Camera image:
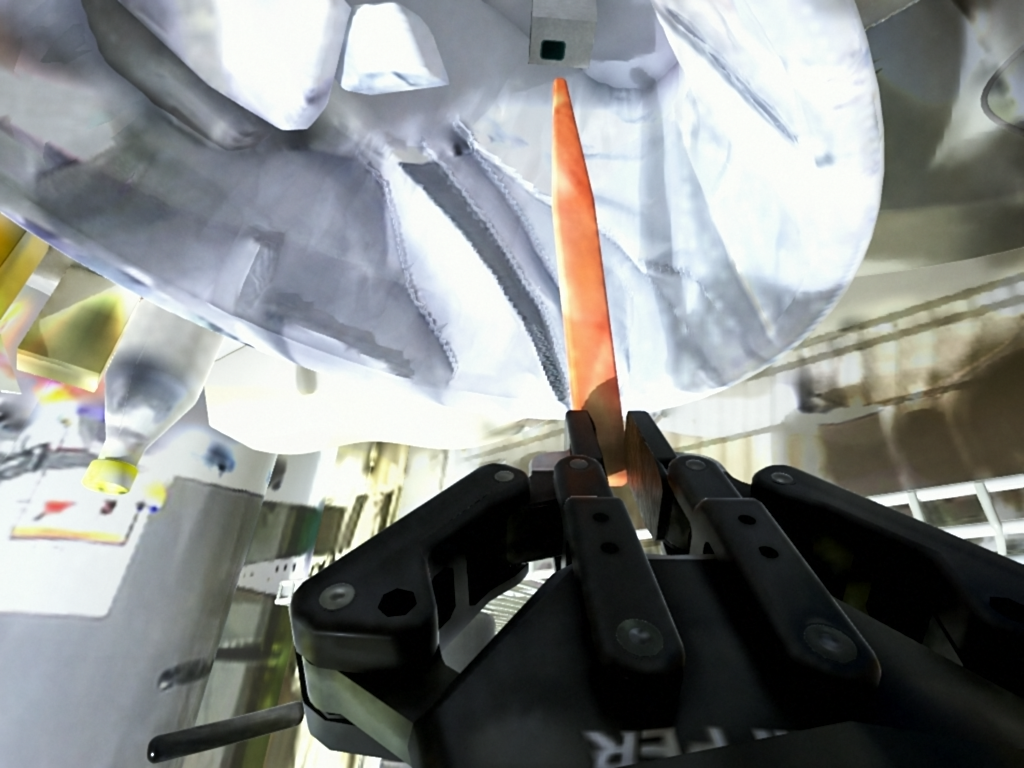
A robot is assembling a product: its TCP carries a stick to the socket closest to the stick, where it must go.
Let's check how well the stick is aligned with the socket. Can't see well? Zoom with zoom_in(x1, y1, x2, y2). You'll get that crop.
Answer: zoom_in(500, 20, 620, 140)
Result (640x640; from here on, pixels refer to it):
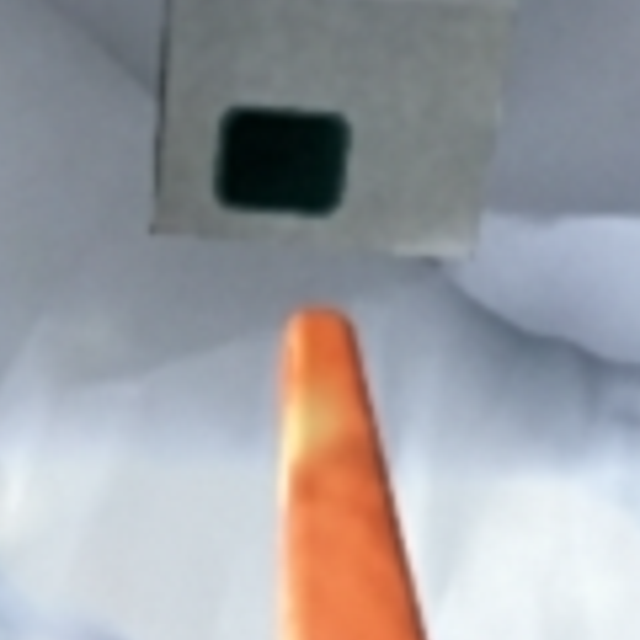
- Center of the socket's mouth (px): (281, 162)
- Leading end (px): (316, 337)
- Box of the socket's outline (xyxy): [218, 109, 345, 213]
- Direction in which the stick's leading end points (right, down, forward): [-0.03, -0.89, 0.45]
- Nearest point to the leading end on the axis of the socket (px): (279, 341)
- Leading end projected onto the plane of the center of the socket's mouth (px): (316, 157)
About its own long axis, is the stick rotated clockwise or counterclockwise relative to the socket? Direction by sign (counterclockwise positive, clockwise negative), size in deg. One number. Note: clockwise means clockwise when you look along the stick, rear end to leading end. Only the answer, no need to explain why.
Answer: -1
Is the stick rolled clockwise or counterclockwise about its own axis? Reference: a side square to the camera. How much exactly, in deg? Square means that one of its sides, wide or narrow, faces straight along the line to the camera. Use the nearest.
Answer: Clockwise, 15°
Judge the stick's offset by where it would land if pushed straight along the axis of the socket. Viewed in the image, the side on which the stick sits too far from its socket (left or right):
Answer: Right
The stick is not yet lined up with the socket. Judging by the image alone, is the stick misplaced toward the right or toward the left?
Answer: Toward the right
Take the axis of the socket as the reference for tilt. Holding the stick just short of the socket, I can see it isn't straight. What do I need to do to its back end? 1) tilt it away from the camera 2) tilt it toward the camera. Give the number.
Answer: 2
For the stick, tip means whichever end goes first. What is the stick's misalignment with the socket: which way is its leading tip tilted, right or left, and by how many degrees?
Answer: Left, 4 degrees
